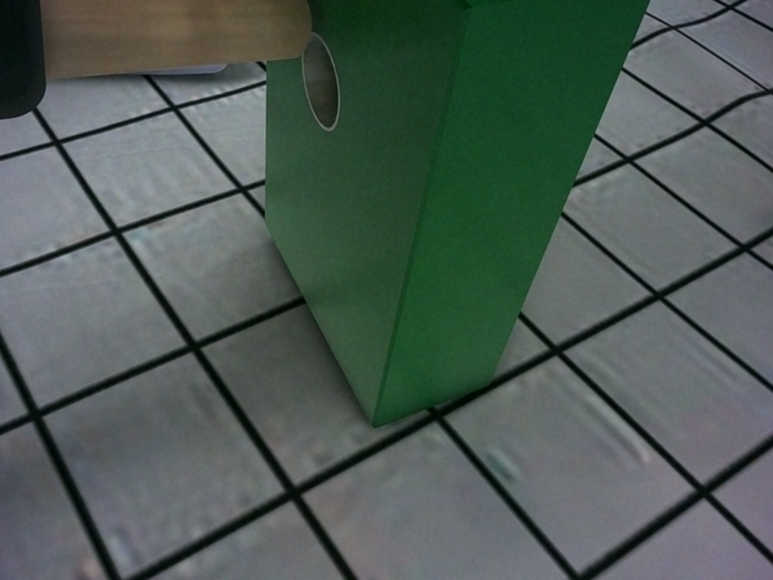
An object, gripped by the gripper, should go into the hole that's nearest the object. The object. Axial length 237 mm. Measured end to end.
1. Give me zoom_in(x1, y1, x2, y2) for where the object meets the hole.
zoom_in(60, 0, 480, 420)
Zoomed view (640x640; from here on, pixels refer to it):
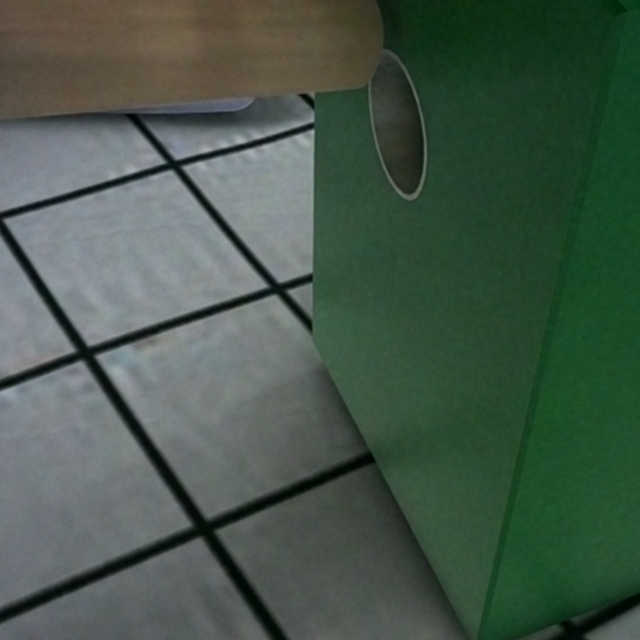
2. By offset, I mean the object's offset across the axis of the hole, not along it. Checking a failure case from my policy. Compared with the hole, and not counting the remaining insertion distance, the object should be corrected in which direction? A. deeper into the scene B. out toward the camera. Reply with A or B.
A
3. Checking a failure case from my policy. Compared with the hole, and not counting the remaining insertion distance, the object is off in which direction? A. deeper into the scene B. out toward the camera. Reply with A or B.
B
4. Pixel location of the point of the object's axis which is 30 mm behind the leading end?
(117, 41)
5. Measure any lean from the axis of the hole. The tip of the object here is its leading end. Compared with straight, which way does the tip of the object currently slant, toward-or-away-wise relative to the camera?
Away from the camera
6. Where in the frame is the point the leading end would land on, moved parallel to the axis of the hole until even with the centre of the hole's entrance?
(383, 30)
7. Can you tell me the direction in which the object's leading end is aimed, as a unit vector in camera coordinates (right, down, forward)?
[0.80, -0.21, 0.56]
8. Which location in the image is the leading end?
(362, 34)
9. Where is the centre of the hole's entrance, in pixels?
(396, 126)
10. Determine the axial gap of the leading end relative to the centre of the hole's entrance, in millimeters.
2.8 mm
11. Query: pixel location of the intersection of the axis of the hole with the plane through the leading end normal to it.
(375, 130)
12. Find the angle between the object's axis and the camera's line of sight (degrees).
59 degrees
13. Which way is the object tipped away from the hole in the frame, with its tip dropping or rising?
dropping
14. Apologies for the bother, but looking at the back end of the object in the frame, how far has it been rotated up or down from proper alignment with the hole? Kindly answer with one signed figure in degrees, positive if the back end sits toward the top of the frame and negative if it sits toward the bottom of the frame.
+6°
